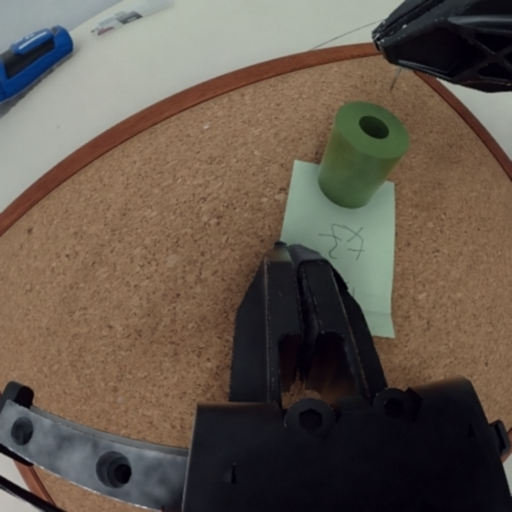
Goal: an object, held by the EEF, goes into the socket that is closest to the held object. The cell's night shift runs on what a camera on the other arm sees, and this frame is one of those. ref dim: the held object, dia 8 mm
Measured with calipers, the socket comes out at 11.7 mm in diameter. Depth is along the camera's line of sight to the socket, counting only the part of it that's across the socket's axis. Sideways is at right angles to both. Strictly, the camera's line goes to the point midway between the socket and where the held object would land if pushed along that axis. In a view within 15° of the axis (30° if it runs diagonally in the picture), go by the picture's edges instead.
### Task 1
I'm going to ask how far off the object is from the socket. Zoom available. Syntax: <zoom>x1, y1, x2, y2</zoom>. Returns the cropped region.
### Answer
<zoom>310, 50, 430, 170</zoom>
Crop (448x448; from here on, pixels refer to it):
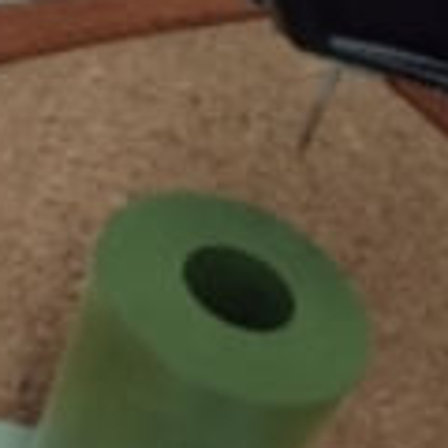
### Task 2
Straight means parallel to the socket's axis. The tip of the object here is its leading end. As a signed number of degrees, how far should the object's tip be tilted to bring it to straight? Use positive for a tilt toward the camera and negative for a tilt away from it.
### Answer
-6°
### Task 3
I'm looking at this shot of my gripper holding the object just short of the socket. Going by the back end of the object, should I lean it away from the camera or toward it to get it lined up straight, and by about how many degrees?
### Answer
Toward the camera, 6°
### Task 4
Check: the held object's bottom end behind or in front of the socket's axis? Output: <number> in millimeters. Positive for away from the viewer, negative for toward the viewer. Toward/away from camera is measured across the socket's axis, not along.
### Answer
0.8
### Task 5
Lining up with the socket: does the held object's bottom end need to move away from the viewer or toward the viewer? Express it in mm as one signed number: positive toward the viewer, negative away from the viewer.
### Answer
0.8
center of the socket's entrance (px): (239, 287)
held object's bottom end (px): (297, 160)
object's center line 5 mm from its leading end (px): (317, 114)
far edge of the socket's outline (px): (254, 255)
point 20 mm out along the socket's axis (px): (312, 130)
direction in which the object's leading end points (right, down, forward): [-0.01, 0.36, 0.93]
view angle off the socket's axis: 51°
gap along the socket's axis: 15.9 mm
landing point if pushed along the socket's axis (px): (240, 282)
